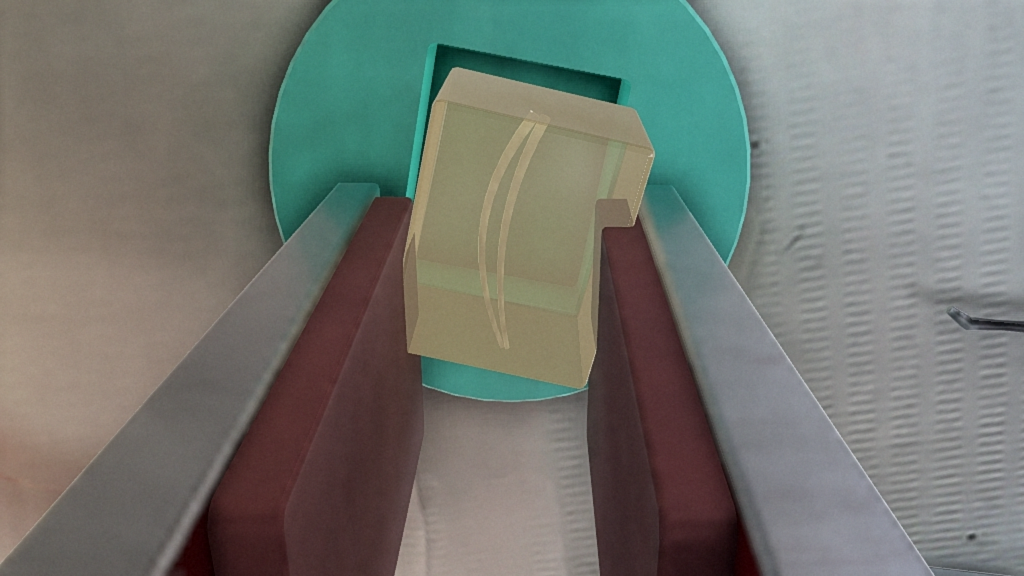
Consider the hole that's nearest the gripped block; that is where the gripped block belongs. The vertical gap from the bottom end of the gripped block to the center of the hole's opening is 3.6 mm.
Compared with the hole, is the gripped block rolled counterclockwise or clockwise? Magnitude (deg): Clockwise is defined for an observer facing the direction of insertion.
Clockwise, 2 degrees
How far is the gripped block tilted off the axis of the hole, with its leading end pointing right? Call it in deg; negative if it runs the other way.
1
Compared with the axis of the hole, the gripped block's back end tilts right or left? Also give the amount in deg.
Left, 1 degree
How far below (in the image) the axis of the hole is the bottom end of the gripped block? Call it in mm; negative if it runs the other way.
0.6
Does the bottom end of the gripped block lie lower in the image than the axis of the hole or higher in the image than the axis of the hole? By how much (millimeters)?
Lower, 0.6 mm
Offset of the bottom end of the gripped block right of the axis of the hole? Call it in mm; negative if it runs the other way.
1.0
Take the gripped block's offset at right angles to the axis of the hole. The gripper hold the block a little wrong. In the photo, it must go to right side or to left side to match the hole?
Left side
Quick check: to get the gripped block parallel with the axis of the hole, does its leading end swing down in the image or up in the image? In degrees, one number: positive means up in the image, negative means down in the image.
-6
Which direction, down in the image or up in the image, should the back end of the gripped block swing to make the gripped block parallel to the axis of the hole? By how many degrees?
Up, 6 degrees
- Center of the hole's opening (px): (508, 184)
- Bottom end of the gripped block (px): (518, 198)
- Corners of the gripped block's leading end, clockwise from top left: (451, 64), (638, 108), (578, 317), (410, 281)
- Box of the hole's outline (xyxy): [393, 41, 632, 314]
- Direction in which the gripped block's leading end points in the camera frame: [0.03, -0.40, 0.91]
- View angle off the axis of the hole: 11 degrees
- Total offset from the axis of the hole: 1.2 mm
